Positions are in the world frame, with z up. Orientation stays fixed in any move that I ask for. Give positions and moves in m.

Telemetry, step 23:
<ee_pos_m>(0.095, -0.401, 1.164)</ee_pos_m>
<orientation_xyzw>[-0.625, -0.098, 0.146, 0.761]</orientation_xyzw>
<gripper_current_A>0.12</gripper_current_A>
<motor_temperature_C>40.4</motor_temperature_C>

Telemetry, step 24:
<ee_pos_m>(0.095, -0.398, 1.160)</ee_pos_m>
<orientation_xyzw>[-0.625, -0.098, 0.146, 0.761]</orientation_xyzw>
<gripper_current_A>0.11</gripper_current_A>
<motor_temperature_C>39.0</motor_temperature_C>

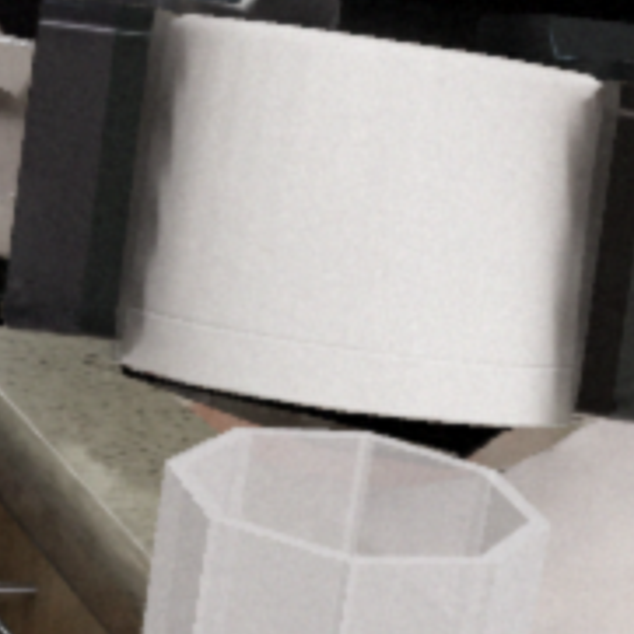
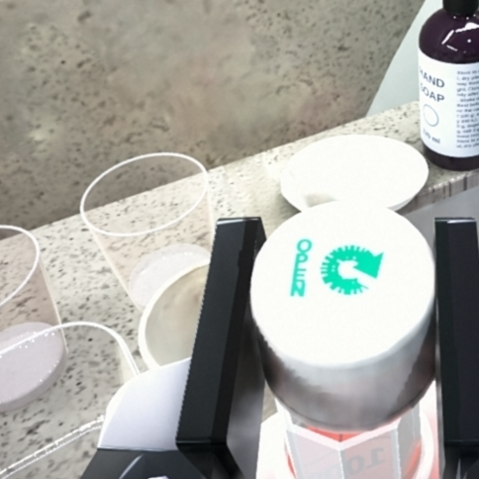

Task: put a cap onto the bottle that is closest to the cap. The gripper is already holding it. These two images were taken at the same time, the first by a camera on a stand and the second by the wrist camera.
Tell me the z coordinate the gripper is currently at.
1.160
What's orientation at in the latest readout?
[-0.625, -0.098, 0.146, 0.761]
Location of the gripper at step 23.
(0.095, -0.401, 1.164)
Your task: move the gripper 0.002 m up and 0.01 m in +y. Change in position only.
(0.000, 0.010, 0.002)
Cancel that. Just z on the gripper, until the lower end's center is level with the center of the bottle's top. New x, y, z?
(0.095, -0.398, 1.152)
